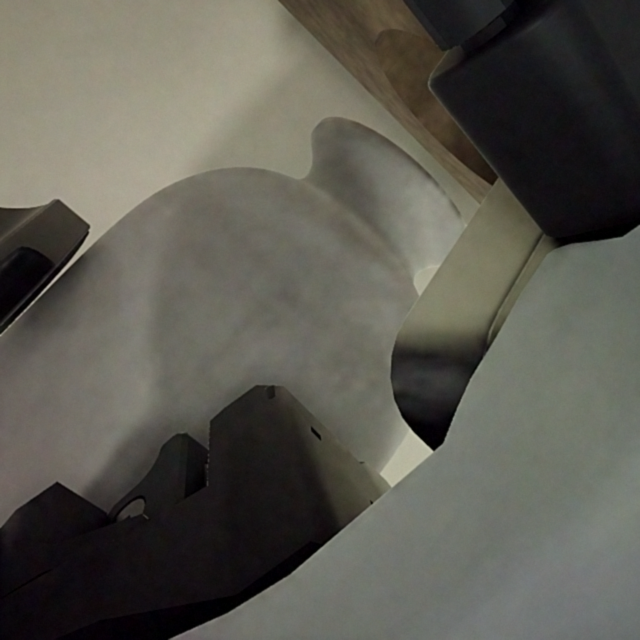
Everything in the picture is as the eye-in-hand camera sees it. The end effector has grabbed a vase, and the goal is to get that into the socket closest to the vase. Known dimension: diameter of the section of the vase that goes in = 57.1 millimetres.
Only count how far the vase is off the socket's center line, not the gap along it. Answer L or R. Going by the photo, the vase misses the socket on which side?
L
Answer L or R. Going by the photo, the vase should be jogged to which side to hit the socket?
R
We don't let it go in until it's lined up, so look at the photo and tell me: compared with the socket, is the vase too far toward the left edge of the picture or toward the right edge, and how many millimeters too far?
Toward the left edge, 3 mm
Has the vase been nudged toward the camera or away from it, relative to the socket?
Toward it
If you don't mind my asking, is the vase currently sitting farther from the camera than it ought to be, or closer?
closer
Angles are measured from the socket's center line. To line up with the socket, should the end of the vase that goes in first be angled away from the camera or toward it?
toward
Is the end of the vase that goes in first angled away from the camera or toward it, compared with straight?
away
